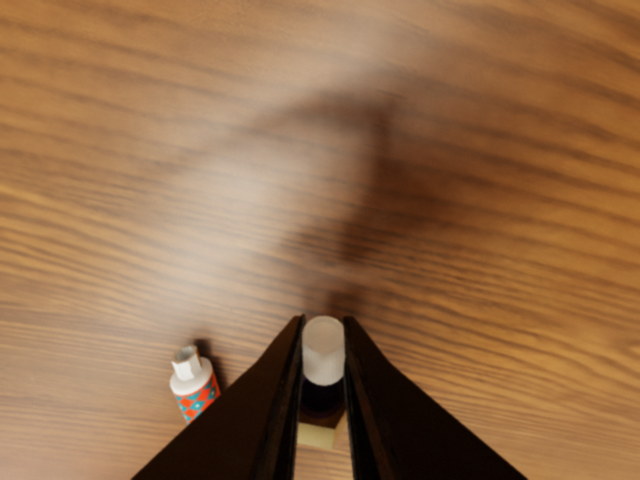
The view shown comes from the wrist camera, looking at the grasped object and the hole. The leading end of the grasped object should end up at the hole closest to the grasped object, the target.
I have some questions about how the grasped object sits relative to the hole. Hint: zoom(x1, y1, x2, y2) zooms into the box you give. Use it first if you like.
zoom(250, 310, 390, 450)
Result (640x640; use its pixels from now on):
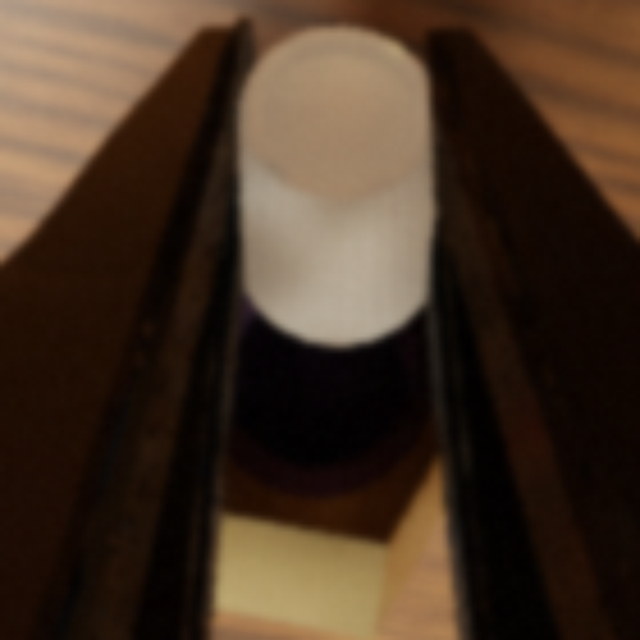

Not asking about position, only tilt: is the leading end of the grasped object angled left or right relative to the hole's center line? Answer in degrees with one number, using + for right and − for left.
1

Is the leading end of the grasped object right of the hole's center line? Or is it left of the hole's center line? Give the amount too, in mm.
1.6 mm right

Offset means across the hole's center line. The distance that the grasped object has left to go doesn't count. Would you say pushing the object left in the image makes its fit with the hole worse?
No

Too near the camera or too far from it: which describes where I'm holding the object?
Too far from it.

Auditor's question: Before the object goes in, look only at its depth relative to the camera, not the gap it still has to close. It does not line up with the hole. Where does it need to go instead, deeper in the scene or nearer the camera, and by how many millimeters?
Nearer the camera, 2.0 mm

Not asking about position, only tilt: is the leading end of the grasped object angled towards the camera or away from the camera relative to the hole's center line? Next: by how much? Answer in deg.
5° towards

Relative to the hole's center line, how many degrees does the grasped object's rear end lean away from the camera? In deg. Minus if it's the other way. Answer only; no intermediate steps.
5
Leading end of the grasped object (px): [337, 236]
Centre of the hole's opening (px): [316, 345]
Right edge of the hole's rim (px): [415, 350]
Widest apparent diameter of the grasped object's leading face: 211 px
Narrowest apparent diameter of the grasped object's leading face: 206 px
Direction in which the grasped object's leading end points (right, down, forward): [0.00, 0.86, 0.50]
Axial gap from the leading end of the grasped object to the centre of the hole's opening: 16.3 mm
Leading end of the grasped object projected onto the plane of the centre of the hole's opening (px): [333, 322]
